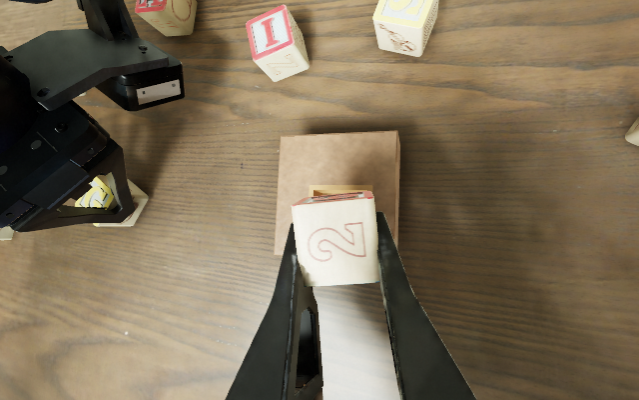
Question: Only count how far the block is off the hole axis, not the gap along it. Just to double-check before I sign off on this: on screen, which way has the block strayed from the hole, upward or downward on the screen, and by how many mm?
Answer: Downward, 5.2 mm

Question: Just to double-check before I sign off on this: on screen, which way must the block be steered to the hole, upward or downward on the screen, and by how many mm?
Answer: Upward, 5.2 mm

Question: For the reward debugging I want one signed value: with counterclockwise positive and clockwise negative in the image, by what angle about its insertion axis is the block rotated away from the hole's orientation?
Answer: 7°

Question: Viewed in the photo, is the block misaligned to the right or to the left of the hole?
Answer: Right

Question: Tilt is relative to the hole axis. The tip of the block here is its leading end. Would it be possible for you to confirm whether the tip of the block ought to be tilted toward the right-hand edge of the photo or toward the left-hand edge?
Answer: It ought to be tilted toward the right-hand edge.

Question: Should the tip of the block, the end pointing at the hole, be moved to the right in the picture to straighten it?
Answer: Yes

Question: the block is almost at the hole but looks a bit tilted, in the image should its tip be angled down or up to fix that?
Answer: its tip should be angled down.

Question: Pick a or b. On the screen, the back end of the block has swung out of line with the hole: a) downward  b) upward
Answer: a
